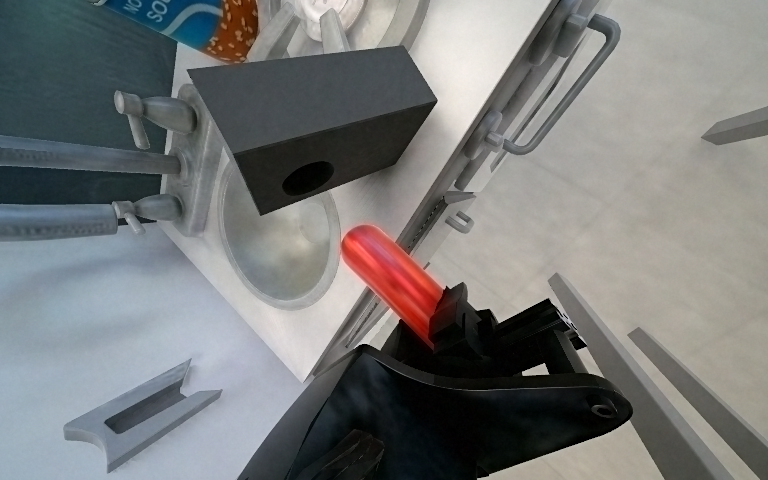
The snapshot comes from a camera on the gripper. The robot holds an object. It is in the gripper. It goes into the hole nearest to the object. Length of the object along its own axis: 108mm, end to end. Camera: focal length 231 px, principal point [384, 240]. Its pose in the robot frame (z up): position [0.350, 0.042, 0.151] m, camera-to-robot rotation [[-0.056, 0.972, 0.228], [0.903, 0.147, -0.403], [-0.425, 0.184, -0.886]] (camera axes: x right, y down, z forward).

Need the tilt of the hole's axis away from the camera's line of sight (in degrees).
65°
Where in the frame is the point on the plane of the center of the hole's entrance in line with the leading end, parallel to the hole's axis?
[321, 184]
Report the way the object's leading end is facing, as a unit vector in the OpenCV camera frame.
[-0.71, -0.70, 0.03]
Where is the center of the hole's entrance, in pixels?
[309, 179]
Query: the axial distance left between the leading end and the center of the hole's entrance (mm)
29 mm
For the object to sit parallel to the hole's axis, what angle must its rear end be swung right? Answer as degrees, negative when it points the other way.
-15
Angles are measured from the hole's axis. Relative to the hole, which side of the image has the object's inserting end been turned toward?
Left
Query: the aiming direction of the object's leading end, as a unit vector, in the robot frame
[-0.63, -0.76, 0.15]
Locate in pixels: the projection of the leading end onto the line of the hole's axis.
[339, 232]
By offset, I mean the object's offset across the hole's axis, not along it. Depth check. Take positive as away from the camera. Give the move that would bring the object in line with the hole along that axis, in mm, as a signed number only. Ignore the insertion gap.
-12
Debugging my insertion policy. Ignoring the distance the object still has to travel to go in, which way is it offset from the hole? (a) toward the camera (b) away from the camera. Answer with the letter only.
b
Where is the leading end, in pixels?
[348, 232]
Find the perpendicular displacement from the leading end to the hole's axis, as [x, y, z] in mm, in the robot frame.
[-2.3, 3.1, 12.4]
